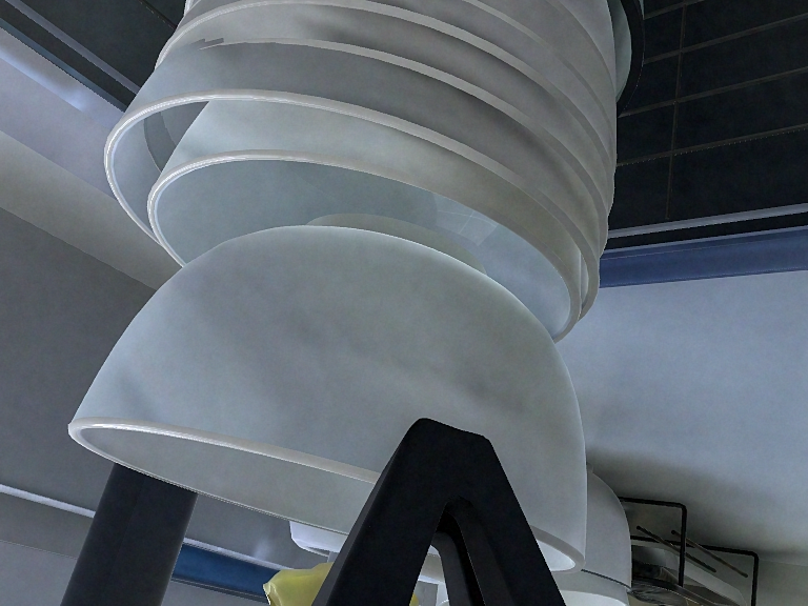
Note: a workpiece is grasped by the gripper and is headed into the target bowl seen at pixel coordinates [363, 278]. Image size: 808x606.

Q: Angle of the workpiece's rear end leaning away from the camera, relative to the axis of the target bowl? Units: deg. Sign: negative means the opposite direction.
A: 0
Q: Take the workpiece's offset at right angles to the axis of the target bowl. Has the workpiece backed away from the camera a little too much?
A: No
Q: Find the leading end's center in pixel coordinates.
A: [392, 264]
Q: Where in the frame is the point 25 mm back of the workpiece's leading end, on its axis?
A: [367, 355]
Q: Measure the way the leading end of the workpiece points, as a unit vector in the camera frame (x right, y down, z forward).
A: [0.24, -0.90, 0.37]
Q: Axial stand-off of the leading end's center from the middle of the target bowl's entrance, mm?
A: 1.5 mm
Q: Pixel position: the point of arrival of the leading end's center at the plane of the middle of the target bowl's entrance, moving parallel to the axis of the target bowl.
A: [394, 259]
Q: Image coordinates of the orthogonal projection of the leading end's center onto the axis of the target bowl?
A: [361, 283]
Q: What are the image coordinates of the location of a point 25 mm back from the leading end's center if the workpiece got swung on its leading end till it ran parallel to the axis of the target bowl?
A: [367, 355]
